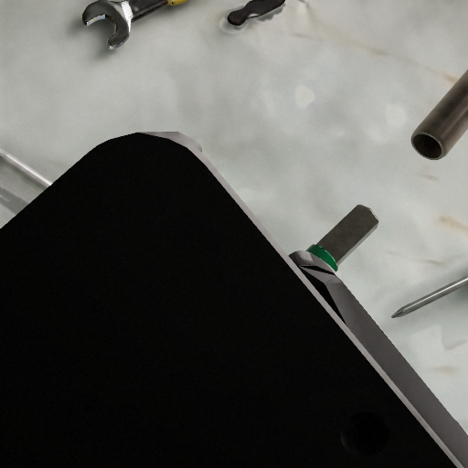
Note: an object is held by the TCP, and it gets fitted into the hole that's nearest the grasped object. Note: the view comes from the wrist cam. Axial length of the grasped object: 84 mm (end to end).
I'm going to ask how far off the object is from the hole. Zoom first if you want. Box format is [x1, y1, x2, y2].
[248, 70, 468, 290]
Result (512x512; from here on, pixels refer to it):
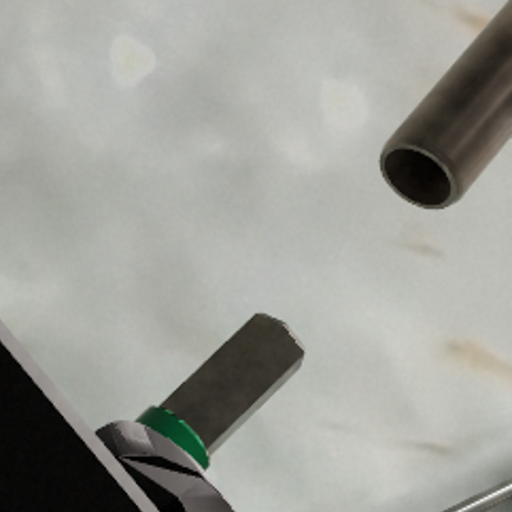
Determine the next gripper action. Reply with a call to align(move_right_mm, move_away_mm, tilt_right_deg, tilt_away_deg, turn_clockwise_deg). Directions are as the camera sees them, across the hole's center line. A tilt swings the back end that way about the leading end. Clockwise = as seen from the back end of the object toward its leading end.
align(0.0, 0.5, 5, -4, 0)
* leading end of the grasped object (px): (282, 336)
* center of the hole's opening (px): (417, 177)
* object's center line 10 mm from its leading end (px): (228, 389)
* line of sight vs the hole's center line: 54°
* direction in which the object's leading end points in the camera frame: [0.73, -0.66, 0.21]
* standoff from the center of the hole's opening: 31.1 mm
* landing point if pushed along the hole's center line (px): (418, 175)
